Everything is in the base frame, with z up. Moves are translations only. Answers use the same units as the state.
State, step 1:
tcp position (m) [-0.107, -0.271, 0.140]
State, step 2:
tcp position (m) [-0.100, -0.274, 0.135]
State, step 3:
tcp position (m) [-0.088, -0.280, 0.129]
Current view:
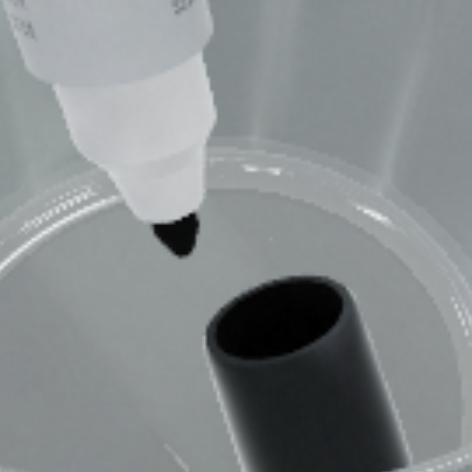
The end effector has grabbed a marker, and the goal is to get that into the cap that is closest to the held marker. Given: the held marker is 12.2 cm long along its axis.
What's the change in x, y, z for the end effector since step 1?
[0.019, -0.009, -0.011]
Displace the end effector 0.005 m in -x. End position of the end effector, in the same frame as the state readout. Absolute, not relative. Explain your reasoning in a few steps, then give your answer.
Now at [-0.088, -0.280, 0.129]
Move by [-0.005, 0.000, 0.000]
x: -0.088 - 0.005 = -0.093
y: -0.280 + 0.000 = -0.280
z: 0.129 + 0.000 = 0.129
=> [-0.093, -0.280, 0.129]
